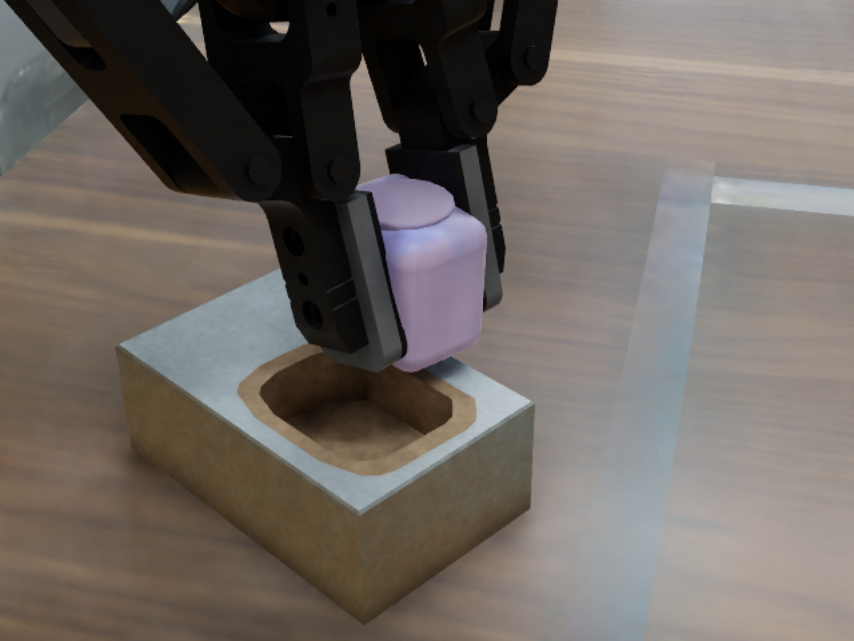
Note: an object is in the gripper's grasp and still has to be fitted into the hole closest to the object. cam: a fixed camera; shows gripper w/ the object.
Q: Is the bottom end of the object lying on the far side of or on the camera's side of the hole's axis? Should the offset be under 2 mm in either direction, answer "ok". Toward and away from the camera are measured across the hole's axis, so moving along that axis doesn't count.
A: Far side
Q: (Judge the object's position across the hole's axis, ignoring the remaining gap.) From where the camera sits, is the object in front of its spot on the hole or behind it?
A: behind
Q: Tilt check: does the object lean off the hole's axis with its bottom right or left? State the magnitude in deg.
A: Left, 1°
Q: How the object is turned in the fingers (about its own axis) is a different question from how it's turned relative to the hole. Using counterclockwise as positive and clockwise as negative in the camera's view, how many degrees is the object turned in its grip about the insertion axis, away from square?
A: -6°
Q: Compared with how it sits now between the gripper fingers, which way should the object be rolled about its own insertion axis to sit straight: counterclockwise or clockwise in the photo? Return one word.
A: counterclockwise
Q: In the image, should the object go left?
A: Yes
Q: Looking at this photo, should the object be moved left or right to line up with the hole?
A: It should be moved left.
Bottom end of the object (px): (401, 333)
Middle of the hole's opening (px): (353, 400)
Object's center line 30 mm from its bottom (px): (401, 215)
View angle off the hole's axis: 54°
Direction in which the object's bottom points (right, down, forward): [-0.01, 0.83, 0.56]
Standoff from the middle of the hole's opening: 5.1 mm
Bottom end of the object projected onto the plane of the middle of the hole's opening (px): (402, 352)
